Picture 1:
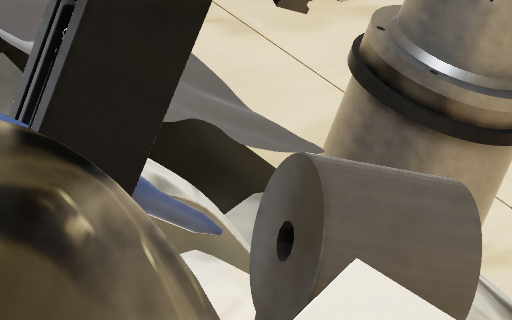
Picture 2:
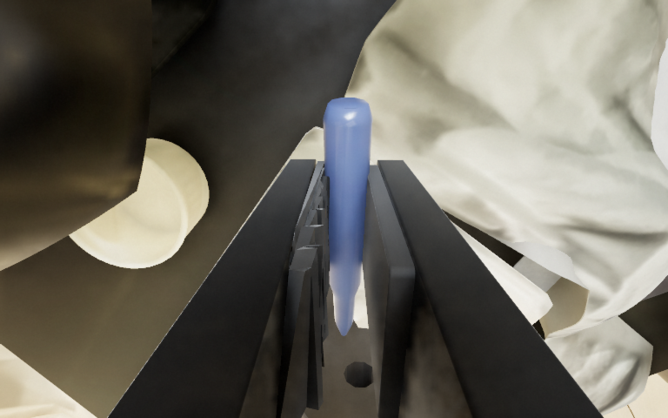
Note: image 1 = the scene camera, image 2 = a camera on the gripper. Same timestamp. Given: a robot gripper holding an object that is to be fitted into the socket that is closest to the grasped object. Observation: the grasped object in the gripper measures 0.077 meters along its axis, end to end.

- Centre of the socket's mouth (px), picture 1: [285, 241]
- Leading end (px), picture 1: [220, 232]
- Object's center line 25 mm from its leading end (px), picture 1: [141, 197]
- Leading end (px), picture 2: [343, 333]
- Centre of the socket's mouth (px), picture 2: [359, 374]
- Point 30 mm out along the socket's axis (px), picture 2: [361, 307]
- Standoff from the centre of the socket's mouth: 21.6 mm
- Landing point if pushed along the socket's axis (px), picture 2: [343, 380]
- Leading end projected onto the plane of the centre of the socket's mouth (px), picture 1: [294, 243]
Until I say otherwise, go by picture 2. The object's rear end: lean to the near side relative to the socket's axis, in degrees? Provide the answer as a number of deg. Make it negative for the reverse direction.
15
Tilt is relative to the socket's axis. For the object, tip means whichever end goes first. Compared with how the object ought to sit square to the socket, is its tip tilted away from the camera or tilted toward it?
Away from the camera
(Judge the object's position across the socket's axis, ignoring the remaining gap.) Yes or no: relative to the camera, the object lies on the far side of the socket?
No
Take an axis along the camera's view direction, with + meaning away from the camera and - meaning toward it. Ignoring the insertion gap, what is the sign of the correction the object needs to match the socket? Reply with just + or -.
+
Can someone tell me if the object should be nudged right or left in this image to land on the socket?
It should be nudged right.
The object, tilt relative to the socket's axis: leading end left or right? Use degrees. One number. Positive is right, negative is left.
-1
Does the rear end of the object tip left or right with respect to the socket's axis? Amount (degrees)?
Right, 1°
